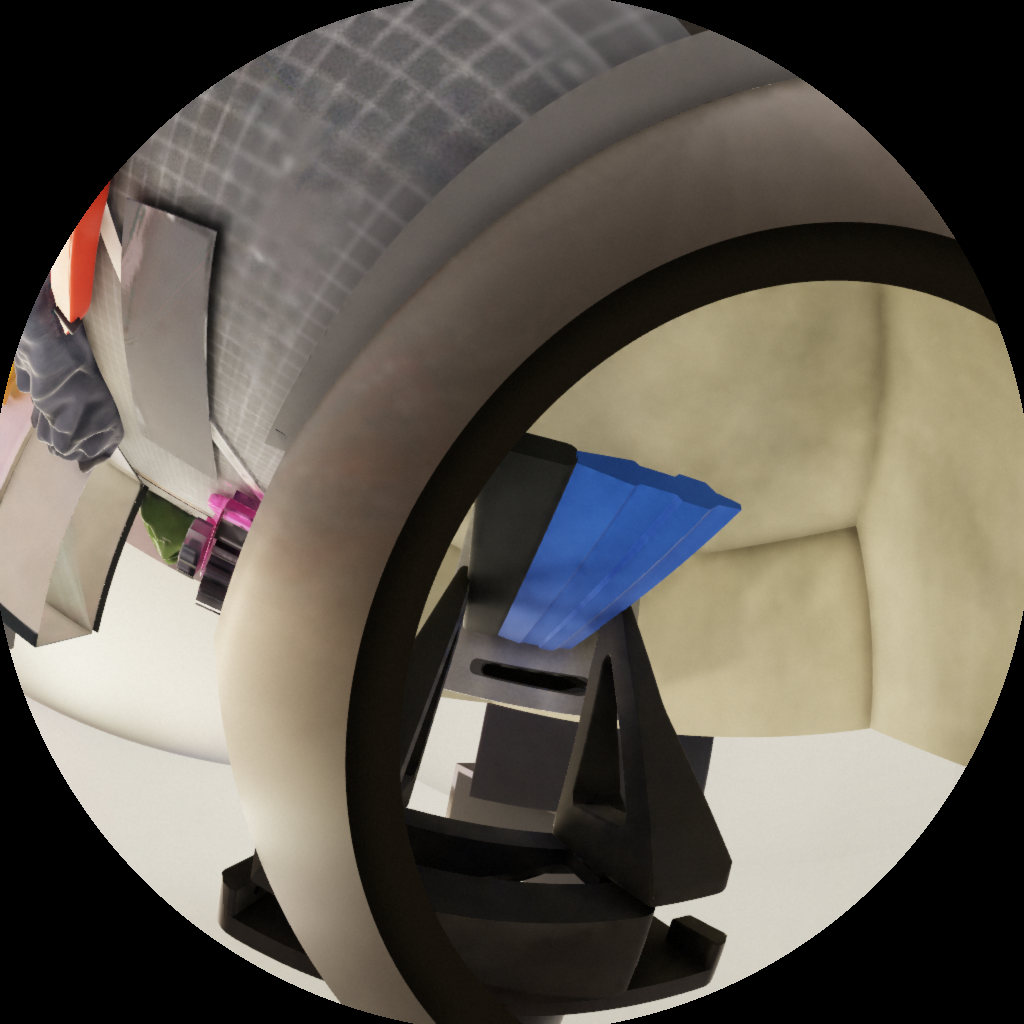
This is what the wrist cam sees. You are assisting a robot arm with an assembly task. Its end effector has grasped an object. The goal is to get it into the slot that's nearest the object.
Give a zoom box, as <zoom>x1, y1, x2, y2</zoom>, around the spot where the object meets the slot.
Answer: <zoom>390, 340, 760, 710</zoom>
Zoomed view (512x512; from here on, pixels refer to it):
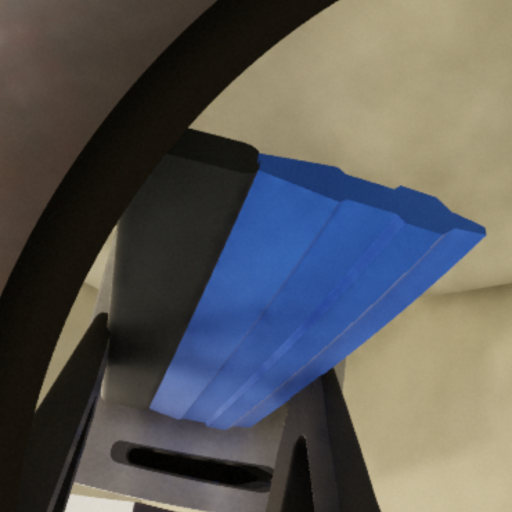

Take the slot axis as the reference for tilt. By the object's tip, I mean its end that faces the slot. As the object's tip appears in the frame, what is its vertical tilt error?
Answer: Tip tilted down

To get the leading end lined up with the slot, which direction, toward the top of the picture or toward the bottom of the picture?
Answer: down

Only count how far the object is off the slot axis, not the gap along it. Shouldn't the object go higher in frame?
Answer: No

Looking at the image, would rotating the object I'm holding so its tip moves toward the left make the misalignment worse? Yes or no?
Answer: Yes

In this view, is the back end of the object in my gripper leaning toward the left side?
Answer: No

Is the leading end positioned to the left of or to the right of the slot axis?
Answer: left

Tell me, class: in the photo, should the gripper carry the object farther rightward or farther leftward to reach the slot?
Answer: It should carry it farther rightward.
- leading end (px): (176, 410)
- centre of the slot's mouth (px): (204, 469)
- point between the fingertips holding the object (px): (213, 349)
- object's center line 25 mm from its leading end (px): (194, 385)
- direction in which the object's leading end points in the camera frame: [-0.15, 0.54, 0.83]

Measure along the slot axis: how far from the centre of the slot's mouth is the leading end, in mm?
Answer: Hard to tell from nearly end-on: probably 0 to 11 mm. A side view would help.
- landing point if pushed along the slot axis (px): (176, 411)
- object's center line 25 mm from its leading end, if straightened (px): (184, 399)
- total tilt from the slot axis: 9°
